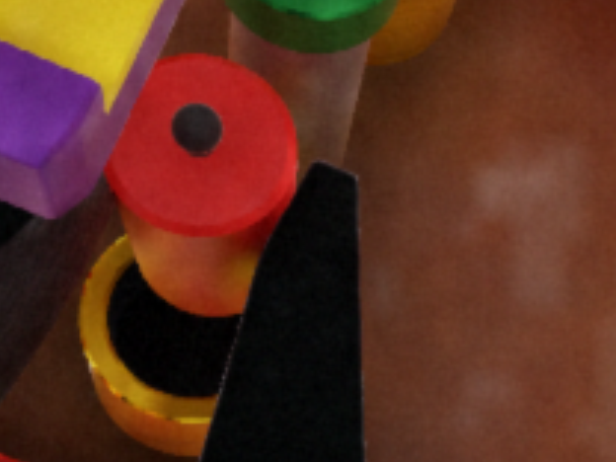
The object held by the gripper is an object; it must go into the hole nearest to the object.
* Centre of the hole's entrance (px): (193, 317)
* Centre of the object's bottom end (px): (214, 243)
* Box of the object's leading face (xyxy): [135, 171, 292, 317]
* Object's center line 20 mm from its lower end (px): (205, 186)
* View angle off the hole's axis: 15 degrees
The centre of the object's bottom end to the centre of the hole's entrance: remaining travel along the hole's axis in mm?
Can't tell exactly from nearly end-on: probably 0 to 6 mm. A side view would settle it.
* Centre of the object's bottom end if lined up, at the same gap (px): (192, 309)
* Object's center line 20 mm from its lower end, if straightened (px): (216, 170)
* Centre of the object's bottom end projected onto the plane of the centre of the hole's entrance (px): (214, 253)
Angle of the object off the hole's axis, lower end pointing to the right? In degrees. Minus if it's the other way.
2
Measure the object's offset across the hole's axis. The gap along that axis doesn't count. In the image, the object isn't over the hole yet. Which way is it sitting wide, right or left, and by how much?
Right, 2.0 mm
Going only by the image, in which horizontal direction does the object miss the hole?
Rightward
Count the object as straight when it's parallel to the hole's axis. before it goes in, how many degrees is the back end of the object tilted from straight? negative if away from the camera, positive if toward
+4°
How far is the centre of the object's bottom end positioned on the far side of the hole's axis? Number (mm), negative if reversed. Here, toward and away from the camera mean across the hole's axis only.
6.3
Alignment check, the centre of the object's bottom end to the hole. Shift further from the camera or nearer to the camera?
Nearer
